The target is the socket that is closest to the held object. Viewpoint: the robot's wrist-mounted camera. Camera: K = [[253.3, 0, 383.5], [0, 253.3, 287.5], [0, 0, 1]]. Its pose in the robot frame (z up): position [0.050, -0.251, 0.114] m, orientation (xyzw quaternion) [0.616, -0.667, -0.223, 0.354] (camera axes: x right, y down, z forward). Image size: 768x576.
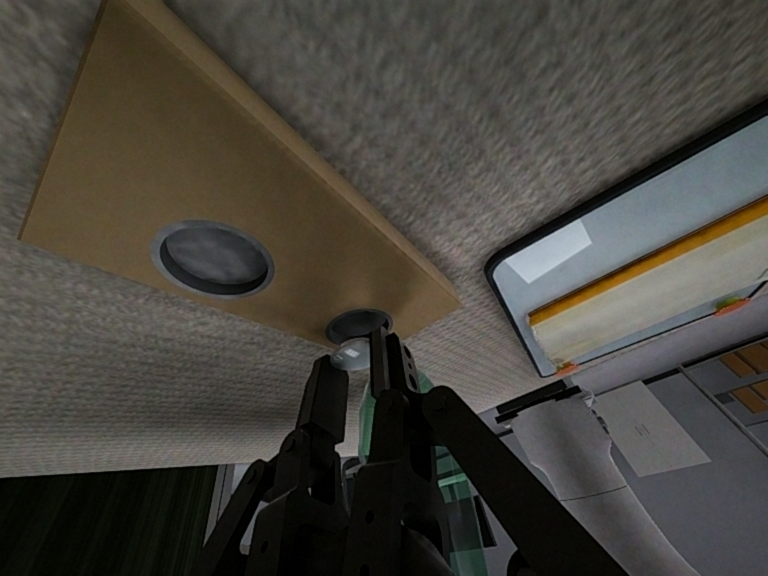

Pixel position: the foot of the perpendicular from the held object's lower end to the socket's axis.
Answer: [362, 347]
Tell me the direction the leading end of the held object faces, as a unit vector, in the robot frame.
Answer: [0.03, 0.02, -1.00]
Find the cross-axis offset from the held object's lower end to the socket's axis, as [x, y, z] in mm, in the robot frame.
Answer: [-2.1, -3.2, 0.0]
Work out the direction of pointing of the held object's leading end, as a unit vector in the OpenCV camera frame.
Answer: [-0.22, -0.75, 0.63]
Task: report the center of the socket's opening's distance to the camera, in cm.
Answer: 14.9 cm
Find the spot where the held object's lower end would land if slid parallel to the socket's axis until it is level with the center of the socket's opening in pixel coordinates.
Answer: [354, 328]
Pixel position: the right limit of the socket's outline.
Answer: [388, 324]
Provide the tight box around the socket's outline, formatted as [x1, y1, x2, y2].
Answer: [329, 311, 388, 345]
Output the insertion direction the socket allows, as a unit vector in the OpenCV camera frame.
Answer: [-0.20, -0.73, 0.65]
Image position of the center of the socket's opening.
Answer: [360, 329]
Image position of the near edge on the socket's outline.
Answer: [357, 312]
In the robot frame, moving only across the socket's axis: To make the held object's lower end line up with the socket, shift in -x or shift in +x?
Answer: -x
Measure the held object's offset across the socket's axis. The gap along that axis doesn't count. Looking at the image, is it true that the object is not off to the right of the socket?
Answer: Yes
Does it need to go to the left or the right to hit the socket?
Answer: right
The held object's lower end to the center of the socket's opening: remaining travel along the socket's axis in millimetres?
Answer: 11.8 mm
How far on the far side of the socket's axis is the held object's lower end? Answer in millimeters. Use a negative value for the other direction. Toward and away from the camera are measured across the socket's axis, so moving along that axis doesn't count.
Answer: -2.2
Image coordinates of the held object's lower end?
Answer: [356, 346]
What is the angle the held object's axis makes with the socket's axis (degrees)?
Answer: 2.0
